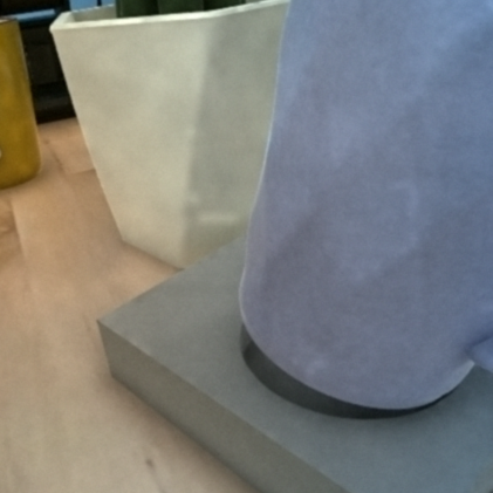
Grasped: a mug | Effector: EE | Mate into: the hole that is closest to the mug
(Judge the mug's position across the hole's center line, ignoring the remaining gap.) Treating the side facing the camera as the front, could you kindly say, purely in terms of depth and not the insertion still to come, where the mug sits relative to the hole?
In front of it

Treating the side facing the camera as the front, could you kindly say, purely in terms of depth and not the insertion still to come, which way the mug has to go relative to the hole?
Toward the back

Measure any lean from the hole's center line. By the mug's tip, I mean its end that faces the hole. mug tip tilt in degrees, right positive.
-15.6

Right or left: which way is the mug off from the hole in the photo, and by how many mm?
Left, 1 mm

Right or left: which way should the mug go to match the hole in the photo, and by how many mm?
Right, 1 mm

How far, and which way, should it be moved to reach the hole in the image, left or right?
1 mm right
